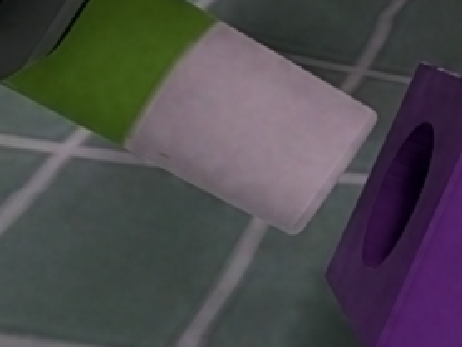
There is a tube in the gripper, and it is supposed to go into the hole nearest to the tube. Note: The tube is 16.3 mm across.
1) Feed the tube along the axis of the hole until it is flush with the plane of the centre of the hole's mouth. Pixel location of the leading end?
[397, 194]

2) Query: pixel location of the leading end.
[339, 175]

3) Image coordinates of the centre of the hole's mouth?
[397, 194]

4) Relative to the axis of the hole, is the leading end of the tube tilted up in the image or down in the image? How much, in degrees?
Down, 11°

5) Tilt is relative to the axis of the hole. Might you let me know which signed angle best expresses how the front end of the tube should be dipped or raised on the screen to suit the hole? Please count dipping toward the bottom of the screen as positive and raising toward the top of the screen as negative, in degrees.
-11°

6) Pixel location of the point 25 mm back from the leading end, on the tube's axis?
[115, 51]

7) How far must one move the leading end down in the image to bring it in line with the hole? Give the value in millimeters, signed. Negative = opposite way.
0

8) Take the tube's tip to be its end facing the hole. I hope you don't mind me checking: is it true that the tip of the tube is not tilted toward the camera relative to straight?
No

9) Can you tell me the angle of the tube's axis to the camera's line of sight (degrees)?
89°
